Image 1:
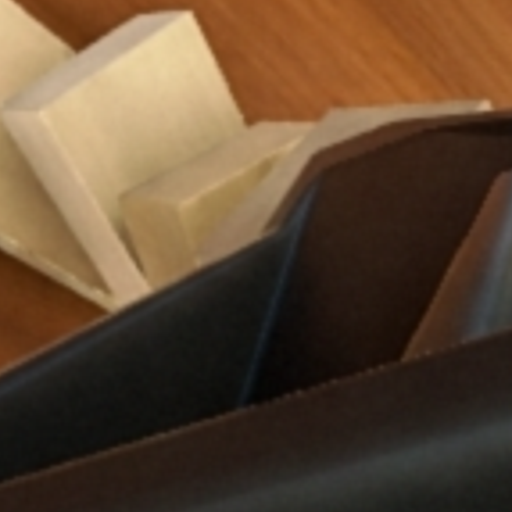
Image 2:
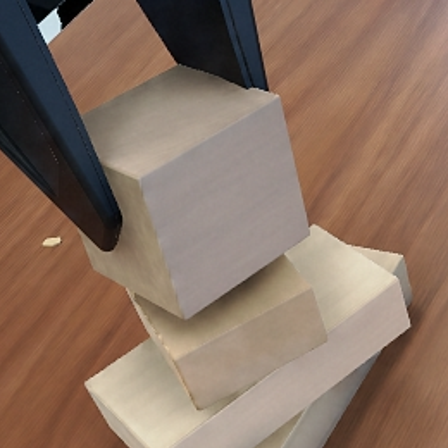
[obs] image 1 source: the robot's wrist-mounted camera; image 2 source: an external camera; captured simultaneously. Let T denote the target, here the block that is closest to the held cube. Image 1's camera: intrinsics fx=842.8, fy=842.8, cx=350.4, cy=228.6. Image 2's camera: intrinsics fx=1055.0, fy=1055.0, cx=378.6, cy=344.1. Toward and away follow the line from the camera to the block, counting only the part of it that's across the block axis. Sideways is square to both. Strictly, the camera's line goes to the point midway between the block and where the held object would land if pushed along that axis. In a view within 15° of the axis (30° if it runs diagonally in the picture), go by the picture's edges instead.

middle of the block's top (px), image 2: (212, 279)
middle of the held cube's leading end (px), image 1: (322, 257)
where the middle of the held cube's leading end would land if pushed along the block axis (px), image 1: (288, 251)
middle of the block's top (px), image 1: (286, 252)
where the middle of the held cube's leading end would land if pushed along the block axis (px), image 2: (213, 280)
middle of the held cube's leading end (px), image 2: (202, 253)
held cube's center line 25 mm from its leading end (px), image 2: (163, 131)
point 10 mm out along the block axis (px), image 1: (336, 262)
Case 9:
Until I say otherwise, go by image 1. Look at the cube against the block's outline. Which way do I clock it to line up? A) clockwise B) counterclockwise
A
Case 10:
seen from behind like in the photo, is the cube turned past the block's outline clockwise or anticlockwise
anticlockwise
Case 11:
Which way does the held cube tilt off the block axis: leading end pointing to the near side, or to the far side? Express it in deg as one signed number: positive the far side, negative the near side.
7
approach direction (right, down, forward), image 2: [0.18, 0.68, 0.71]
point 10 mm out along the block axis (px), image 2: (196, 240)
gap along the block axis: 6.9 mm
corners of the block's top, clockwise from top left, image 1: (176, 205), (329, 120), (372, 288), (241, 391)
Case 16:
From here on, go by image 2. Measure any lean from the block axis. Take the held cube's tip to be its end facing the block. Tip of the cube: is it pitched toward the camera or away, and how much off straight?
Toward, 6°
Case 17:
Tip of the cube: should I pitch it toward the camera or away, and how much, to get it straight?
Away, 6°
